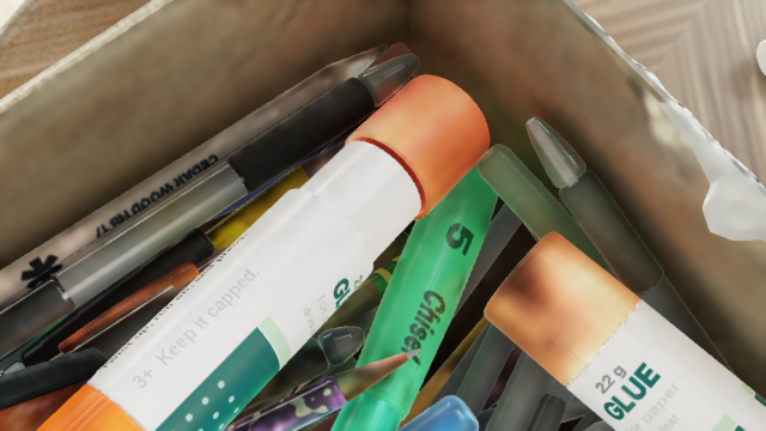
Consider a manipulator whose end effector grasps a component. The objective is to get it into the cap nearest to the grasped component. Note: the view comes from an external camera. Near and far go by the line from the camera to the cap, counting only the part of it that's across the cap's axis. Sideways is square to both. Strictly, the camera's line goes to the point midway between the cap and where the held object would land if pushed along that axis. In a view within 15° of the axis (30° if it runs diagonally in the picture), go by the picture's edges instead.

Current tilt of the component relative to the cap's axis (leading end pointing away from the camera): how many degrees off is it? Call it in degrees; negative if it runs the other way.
0
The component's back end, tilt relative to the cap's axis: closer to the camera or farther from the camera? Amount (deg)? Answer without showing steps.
0 degrees
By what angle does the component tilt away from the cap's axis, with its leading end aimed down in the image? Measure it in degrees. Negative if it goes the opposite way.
-1
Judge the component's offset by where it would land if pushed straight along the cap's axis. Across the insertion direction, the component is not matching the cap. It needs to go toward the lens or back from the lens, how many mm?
Back from the lens, 2 mm.
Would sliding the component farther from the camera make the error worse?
No
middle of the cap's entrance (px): (385, 177)
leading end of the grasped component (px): (381, 180)
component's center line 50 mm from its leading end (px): (234, 327)
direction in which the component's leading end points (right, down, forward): [0.62, -0.64, 0.45]
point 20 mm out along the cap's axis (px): (330, 231)
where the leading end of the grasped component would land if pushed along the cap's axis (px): (387, 174)
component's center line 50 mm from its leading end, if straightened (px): (231, 325)
